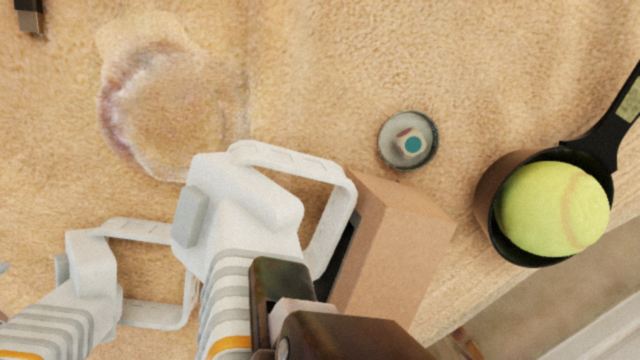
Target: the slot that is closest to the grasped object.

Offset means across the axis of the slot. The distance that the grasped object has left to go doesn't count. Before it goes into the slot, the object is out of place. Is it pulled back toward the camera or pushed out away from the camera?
Pulled back
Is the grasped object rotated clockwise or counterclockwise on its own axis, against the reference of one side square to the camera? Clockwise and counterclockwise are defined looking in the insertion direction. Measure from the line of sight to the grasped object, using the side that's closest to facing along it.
clockwise
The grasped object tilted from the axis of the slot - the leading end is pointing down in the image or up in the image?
up
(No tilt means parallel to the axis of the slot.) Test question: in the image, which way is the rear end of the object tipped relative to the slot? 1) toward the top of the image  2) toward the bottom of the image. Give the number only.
2
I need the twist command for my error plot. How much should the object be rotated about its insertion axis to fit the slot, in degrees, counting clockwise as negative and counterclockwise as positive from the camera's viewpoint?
7.2°
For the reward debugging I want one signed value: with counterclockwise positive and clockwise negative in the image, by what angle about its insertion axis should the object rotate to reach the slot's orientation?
7.2°
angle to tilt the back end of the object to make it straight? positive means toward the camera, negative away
-4.2°
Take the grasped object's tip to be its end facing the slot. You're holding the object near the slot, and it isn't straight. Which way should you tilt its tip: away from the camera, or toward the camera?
toward
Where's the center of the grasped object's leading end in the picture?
(333, 226)
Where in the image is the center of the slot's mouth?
(326, 271)
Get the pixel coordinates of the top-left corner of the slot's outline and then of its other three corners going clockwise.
(340, 208), (354, 228), (312, 337), (304, 307)
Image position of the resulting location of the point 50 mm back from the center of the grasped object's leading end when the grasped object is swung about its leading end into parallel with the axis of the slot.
(257, 209)
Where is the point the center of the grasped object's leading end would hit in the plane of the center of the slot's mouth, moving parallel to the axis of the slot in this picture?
(339, 227)
